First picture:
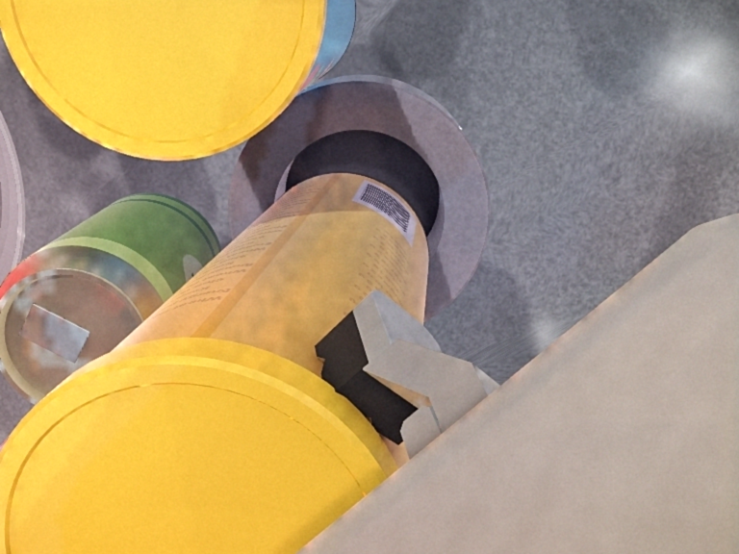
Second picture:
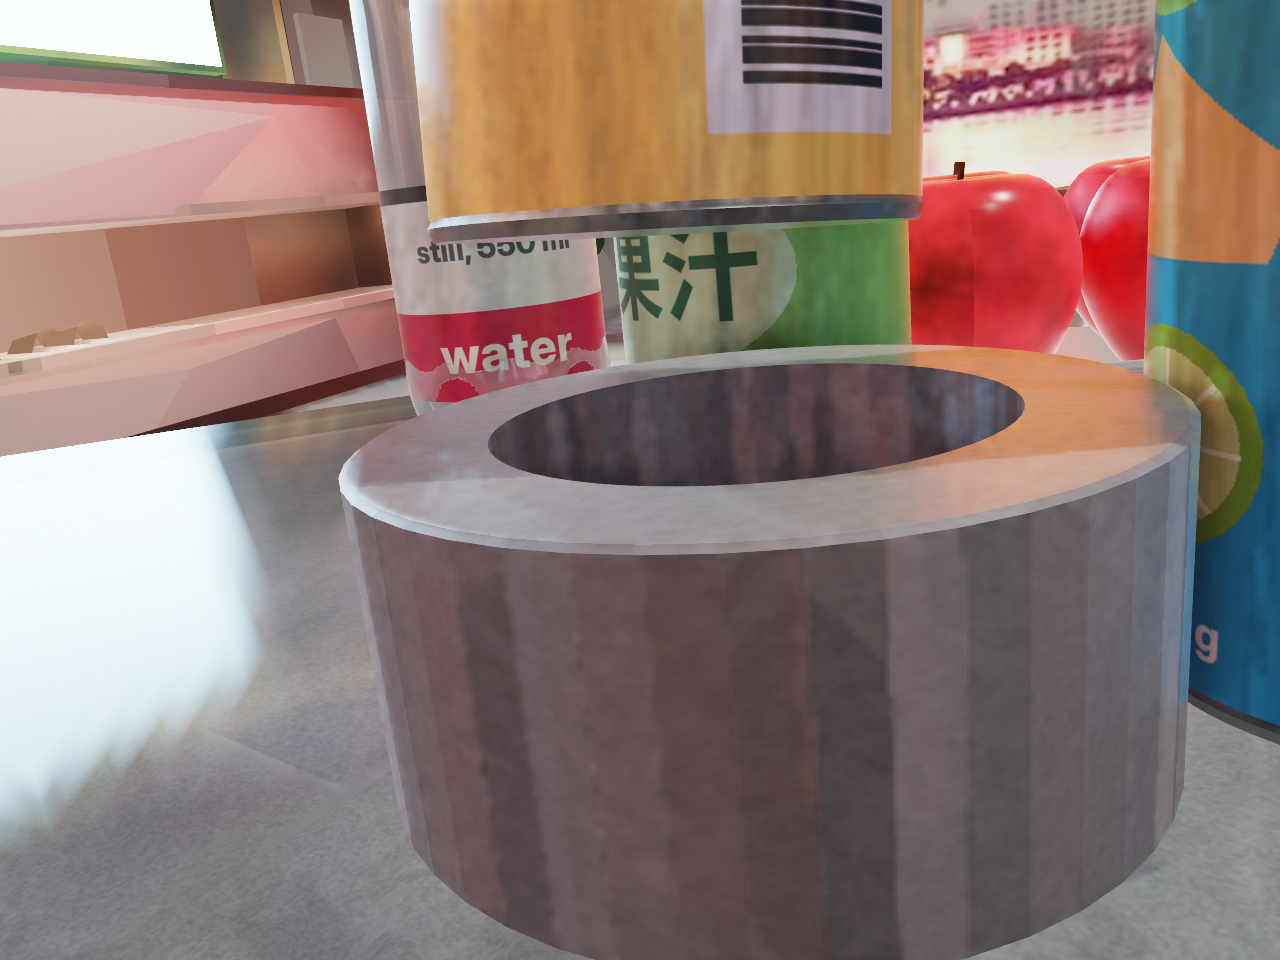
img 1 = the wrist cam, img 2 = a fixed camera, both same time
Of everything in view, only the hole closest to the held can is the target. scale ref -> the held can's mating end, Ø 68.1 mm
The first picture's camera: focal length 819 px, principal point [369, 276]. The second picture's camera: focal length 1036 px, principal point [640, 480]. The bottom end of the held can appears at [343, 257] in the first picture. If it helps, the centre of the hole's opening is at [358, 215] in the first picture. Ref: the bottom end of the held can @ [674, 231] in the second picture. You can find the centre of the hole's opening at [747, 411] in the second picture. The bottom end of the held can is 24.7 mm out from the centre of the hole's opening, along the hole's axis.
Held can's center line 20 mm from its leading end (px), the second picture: [667, 81]
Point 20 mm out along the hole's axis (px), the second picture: [737, 264]
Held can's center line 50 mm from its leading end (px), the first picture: [325, 293]
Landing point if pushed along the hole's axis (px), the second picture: [688, 403]
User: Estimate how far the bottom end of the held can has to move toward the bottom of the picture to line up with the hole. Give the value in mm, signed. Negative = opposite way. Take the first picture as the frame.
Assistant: -11.1
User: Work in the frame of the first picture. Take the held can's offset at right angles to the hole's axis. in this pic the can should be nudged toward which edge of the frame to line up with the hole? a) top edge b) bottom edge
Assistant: a
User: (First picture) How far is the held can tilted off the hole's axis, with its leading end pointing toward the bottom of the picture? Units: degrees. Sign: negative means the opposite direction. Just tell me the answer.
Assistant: 1
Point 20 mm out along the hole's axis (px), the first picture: [356, 227]
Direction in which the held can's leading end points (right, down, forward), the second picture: [0.05, 0.97, 0.22]
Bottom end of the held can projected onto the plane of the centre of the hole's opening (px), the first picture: [346, 241]
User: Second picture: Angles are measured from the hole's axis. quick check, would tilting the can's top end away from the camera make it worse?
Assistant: yes
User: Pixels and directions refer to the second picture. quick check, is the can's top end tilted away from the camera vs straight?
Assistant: yes
